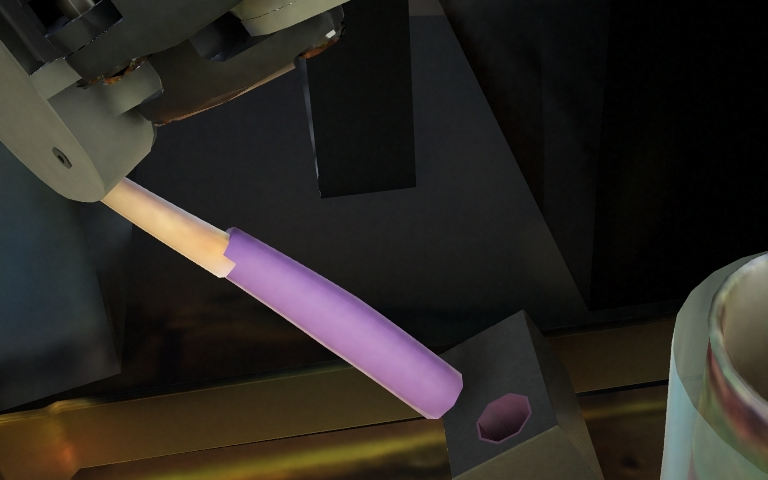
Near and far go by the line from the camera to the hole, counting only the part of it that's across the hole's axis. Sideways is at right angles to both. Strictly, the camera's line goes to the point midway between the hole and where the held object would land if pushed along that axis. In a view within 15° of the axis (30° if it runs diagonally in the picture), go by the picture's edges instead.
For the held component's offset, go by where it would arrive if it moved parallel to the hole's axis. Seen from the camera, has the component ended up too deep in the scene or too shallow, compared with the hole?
Too deep
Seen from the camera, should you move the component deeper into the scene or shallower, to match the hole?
Shallower
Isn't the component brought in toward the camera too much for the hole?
No
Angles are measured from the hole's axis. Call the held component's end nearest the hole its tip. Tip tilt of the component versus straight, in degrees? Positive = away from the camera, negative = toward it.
-9°
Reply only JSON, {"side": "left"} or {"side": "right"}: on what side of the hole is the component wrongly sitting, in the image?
{"side": "left"}
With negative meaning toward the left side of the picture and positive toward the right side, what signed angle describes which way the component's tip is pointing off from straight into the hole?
+13°
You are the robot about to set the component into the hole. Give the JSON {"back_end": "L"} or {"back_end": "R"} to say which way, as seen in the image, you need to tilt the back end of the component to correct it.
{"back_end": "R"}
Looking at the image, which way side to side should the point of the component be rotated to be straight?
Left
